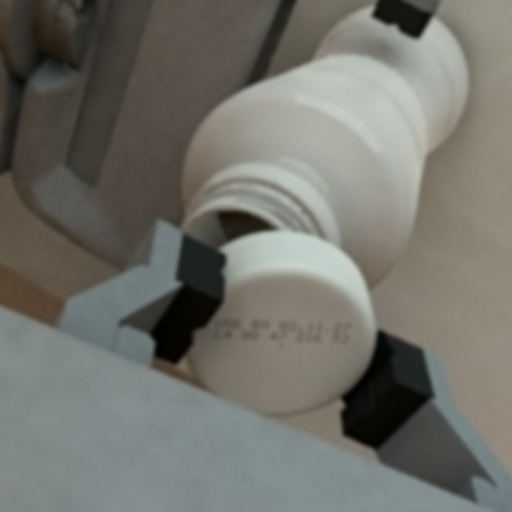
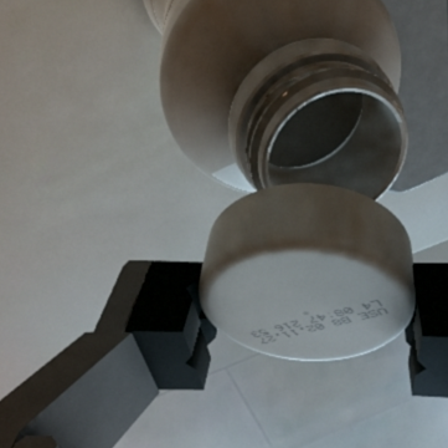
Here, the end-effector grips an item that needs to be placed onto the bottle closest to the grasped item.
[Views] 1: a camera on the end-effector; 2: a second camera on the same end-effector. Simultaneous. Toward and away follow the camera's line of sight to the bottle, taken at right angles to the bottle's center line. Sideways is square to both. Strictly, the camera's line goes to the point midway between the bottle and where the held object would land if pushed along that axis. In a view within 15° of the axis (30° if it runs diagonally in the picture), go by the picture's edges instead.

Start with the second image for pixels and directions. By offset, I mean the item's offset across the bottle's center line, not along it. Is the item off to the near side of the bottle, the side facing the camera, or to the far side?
far
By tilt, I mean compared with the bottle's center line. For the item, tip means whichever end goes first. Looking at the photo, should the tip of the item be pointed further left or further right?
It should be pointed further left.
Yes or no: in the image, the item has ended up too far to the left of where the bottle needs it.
Yes
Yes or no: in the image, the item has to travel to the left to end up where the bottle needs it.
No
